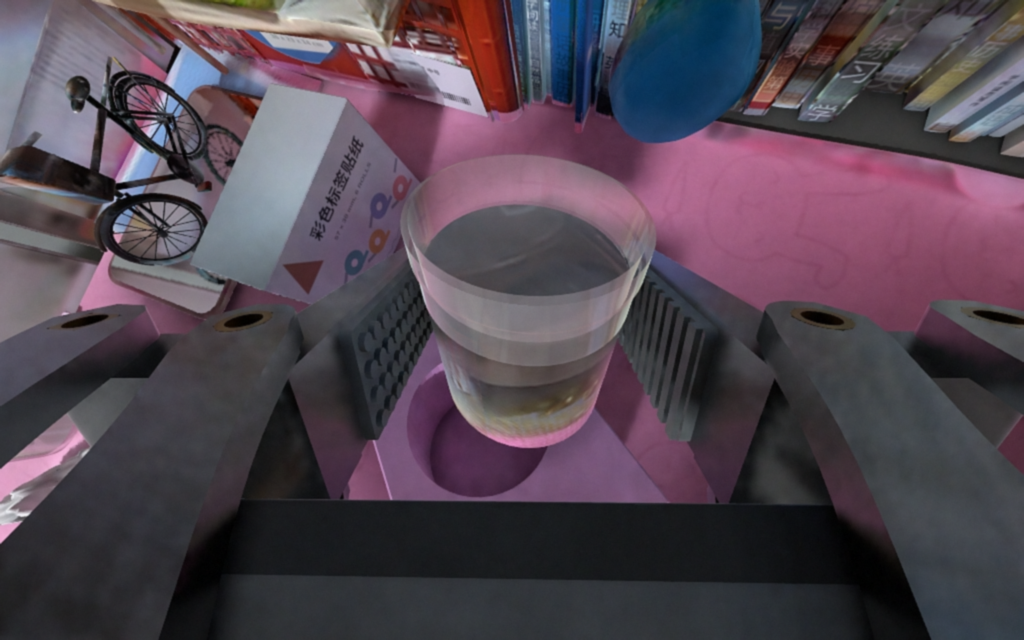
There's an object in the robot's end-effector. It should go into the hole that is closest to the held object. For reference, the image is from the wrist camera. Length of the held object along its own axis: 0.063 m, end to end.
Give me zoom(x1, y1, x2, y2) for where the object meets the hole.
zoom(290, 180, 710, 600)
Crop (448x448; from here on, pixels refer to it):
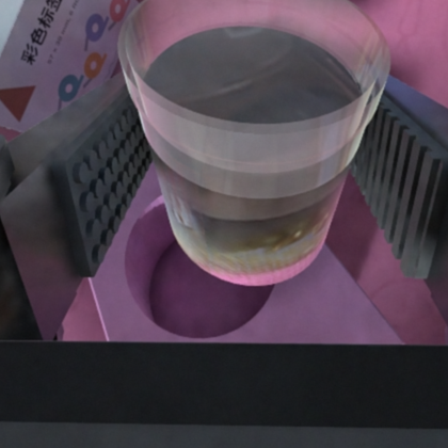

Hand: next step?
Swing the object's back end 3 deg left, pivoting on its leading end. Move the object 18 mm left and 4 mm to the near side. Then slide it straight in.
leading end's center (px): (247, 204)
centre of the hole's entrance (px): (200, 249)
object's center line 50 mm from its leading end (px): (249, 82)
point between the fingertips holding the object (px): (249, 107)
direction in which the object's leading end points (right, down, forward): [0.01, 0.66, 0.75]
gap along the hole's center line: 16 mm
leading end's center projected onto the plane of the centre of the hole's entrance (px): (248, 228)
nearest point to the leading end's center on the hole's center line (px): (193, 227)
